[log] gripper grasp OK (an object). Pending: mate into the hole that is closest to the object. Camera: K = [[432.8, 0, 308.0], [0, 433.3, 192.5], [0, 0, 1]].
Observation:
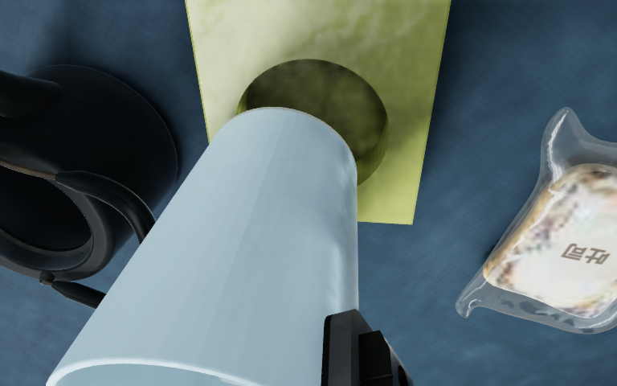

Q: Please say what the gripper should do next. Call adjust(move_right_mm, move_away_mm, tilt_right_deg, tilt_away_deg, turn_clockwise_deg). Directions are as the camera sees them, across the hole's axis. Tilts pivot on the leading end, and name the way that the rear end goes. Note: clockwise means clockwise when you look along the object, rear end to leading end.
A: adjust(8.0, -12.0, 1, -5, 0)

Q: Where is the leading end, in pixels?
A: [282, 171]

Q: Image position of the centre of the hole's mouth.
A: [310, 135]

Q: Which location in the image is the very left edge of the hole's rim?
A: [235, 116]

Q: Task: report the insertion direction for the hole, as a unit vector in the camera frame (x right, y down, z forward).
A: [0.11, -0.59, 0.80]

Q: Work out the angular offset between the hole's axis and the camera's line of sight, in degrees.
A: 29°

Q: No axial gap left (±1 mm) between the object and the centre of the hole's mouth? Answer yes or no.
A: no

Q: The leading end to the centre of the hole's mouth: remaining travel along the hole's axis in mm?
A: 14.5 mm

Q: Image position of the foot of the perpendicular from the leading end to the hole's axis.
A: [307, 152]

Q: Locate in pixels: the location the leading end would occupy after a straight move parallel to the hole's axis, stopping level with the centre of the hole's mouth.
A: [287, 153]

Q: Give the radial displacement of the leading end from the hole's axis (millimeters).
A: 14.5 mm
